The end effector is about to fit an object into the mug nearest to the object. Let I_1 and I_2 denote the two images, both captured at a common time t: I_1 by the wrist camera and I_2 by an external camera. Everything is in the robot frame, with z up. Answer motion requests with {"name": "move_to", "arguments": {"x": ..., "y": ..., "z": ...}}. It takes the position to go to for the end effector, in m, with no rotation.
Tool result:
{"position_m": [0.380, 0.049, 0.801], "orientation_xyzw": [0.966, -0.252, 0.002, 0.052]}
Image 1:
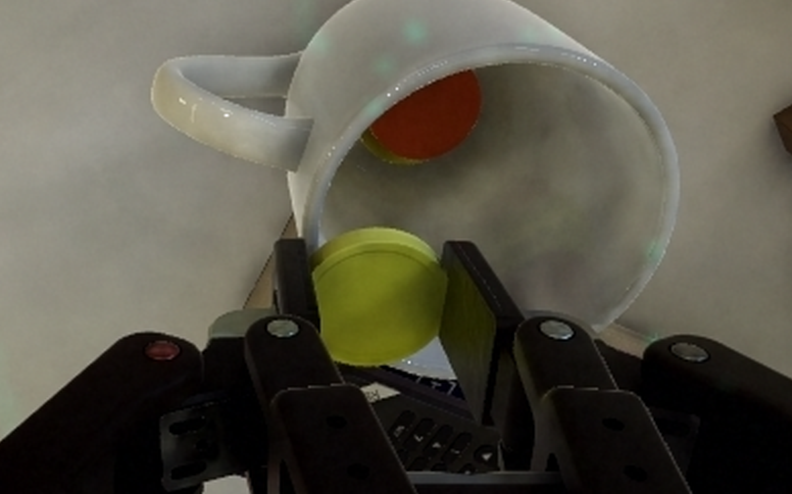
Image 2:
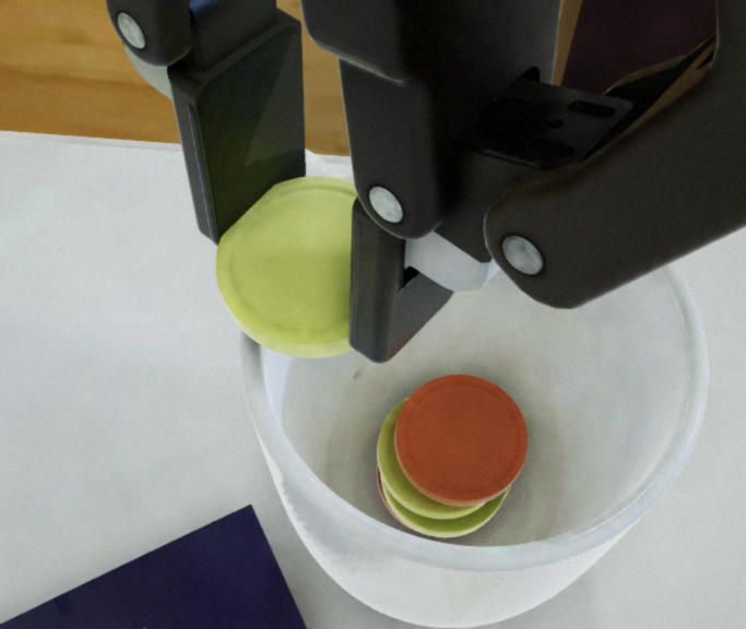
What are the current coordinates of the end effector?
[0.380, 0.049, 0.801]
